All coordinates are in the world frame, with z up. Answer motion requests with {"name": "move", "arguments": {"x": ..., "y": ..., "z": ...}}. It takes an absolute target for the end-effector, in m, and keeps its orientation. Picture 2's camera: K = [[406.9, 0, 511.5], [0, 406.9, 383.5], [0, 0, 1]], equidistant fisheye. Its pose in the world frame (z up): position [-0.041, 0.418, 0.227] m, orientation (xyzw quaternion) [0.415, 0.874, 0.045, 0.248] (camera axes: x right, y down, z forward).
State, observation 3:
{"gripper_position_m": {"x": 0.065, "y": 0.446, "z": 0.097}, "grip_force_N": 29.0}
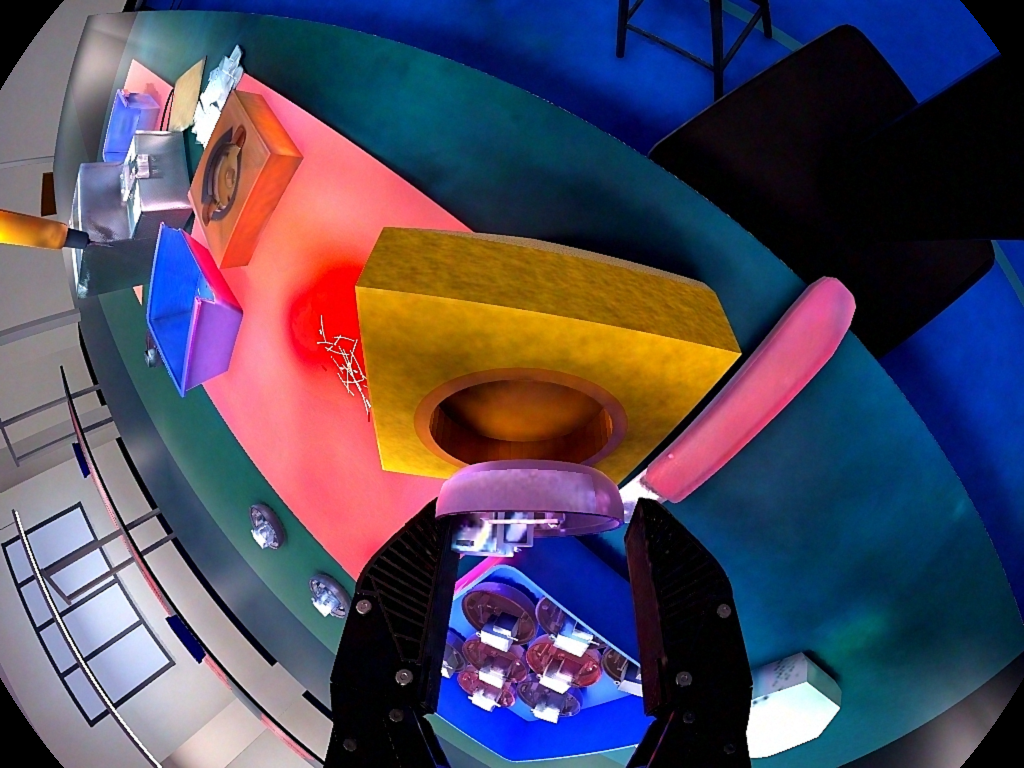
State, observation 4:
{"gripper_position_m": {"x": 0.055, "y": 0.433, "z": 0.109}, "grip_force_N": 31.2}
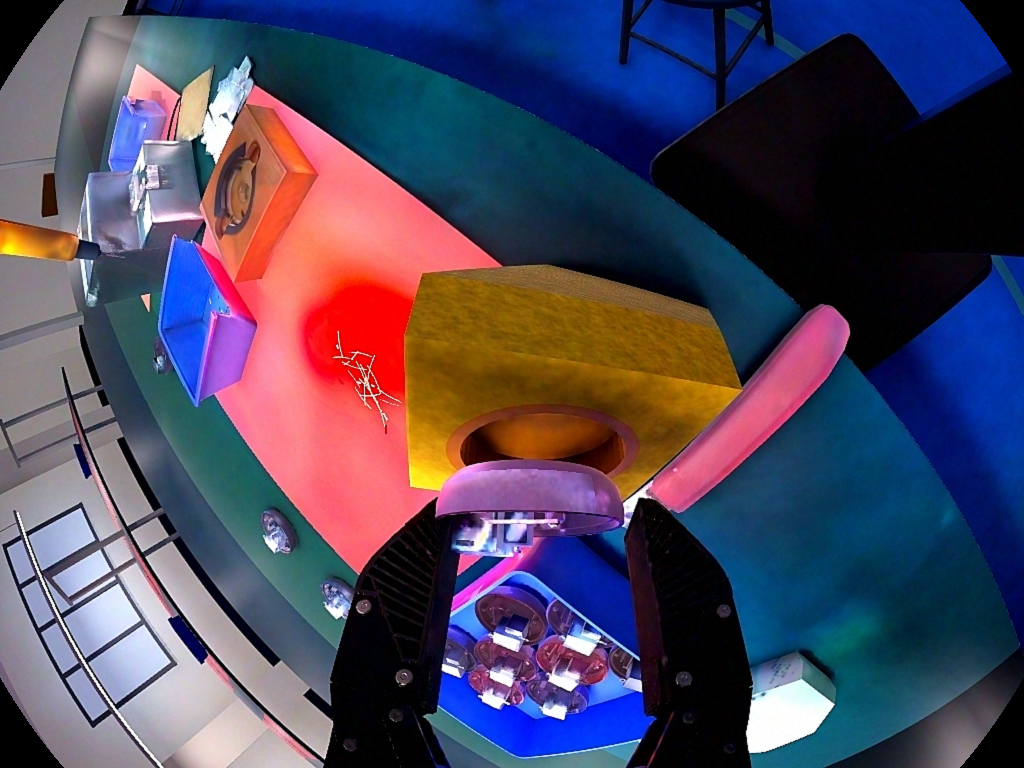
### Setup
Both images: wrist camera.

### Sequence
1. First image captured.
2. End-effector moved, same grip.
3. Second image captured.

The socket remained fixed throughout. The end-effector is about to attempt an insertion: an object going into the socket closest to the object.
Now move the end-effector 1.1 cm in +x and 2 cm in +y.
{"name": "move", "arguments": {"x": 0.066, "y": 0.453, "z": 0.109}}
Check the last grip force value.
31.2 N
